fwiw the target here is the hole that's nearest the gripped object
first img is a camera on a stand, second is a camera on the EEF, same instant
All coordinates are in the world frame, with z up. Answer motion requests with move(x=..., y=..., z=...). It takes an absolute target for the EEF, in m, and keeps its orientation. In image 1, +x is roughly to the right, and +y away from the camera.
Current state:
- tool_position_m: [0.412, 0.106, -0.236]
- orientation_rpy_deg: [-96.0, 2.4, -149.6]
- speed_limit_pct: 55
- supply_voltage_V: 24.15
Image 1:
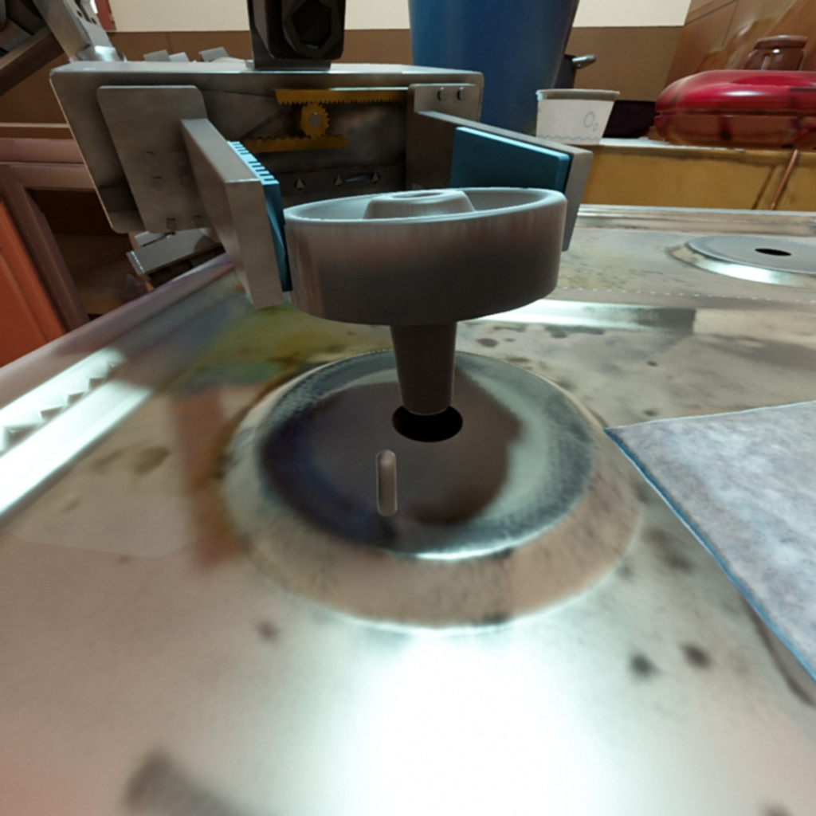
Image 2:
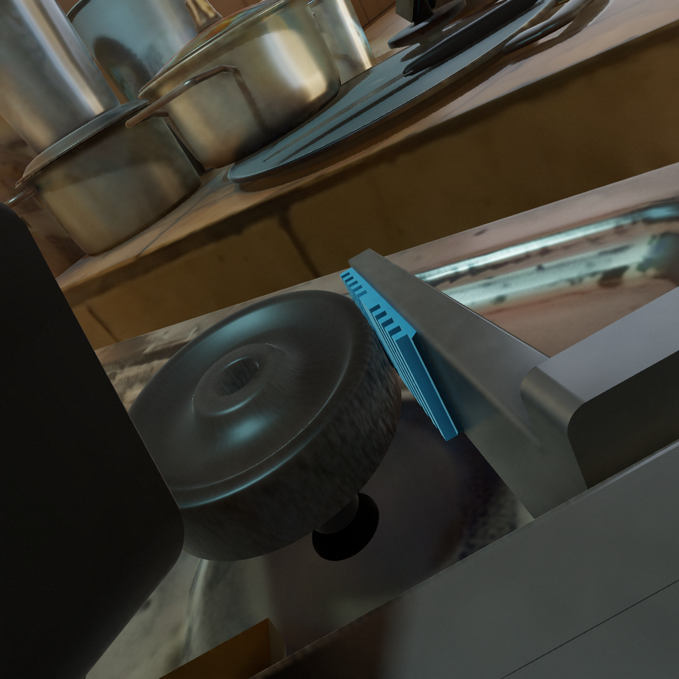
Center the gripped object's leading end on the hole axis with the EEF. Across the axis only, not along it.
move(x=0.412, y=0.106, z=-0.236)
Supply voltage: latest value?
24.15 V
